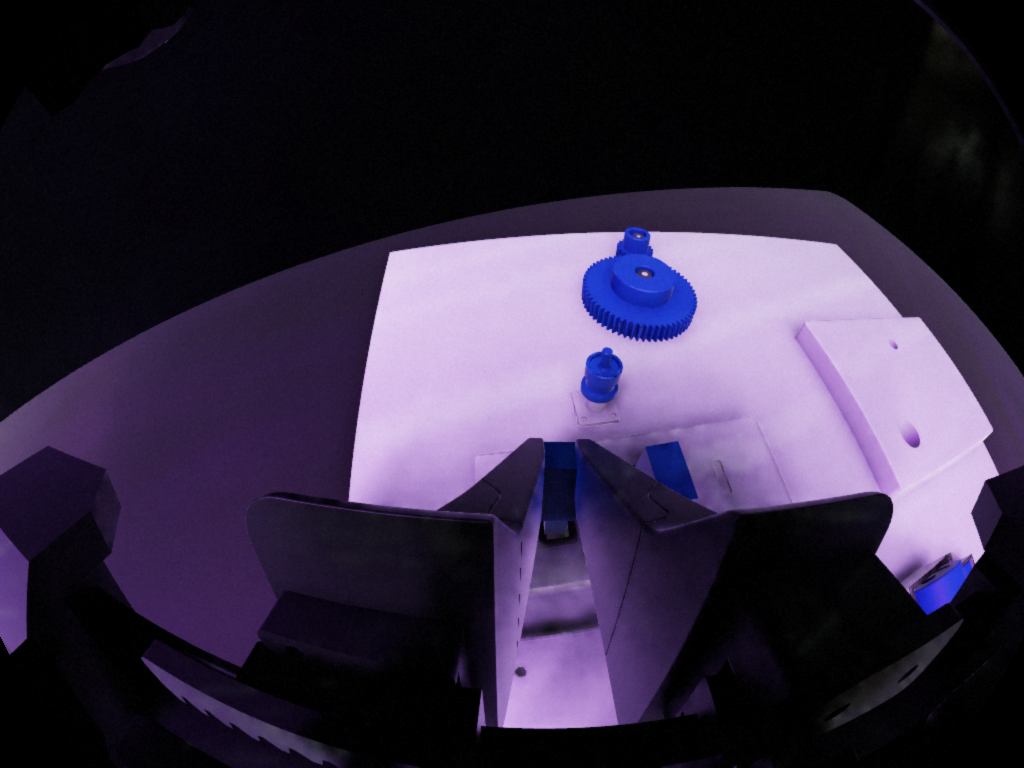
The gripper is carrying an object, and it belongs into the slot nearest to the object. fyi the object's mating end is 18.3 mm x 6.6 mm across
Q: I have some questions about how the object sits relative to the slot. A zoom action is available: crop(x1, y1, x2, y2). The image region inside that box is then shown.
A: crop(480, 450, 630, 600)
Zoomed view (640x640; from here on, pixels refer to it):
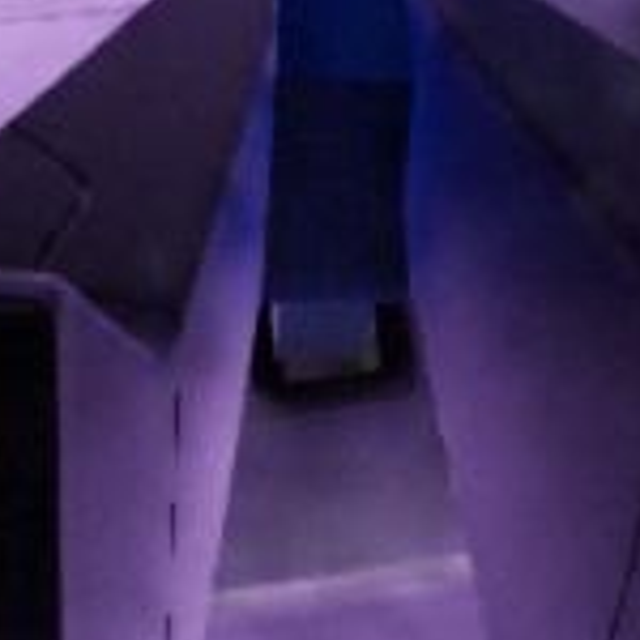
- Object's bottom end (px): (315, 254)
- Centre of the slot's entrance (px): (314, 259)
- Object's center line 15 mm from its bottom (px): (331, 130)
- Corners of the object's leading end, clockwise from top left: (268, 156), (353, 157), (365, 359), (272, 359)
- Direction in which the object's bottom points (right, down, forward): [0.01, 0.79, 0.61]
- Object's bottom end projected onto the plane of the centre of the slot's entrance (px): (310, 282)
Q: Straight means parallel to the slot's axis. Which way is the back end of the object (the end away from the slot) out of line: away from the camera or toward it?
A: Away from the camera
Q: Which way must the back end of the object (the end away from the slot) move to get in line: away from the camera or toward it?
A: Toward it
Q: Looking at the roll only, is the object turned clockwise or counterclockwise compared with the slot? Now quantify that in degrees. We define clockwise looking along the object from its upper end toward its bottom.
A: 8 deg clockwise
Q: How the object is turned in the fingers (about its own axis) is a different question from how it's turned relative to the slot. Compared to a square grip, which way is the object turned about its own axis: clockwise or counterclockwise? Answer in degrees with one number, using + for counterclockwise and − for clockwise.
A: 1
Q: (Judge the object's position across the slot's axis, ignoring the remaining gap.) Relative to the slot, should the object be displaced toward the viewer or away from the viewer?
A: Away from the viewer
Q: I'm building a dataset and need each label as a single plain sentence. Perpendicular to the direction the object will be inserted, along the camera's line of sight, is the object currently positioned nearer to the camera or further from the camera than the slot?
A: It is positioned nearer to the camera.
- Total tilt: 14 deg
